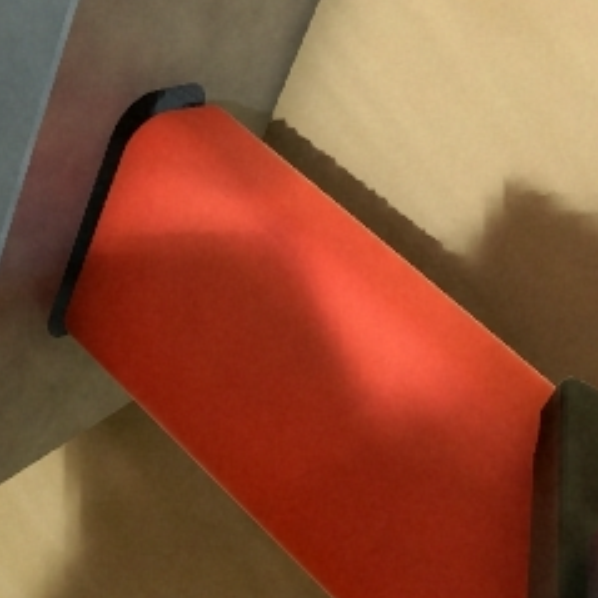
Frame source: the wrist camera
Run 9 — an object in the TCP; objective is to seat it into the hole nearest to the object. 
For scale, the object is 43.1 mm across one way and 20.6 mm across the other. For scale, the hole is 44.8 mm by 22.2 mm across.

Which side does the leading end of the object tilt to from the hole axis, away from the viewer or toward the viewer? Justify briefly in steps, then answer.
If it were straight, the object would be seen about 65° from end-on
It's seen about 60° from end-on
Its rear end leans 65 - 60 = 5° toward the viewer, so its leading end points away from the viewer
Final answer: away

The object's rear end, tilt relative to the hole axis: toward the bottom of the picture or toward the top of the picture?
down

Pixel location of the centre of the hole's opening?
[127, 213]

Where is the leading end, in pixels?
[143, 222]

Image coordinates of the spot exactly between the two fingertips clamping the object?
[534, 546]

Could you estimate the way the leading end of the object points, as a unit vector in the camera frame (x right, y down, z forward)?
[-0.72, -0.58, 0.38]

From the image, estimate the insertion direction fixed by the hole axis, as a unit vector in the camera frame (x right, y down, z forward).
[-0.81, -0.52, 0.28]

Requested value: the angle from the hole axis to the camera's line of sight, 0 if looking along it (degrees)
64

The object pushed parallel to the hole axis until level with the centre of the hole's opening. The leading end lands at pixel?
[132, 215]

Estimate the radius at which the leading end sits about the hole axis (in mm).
1.9
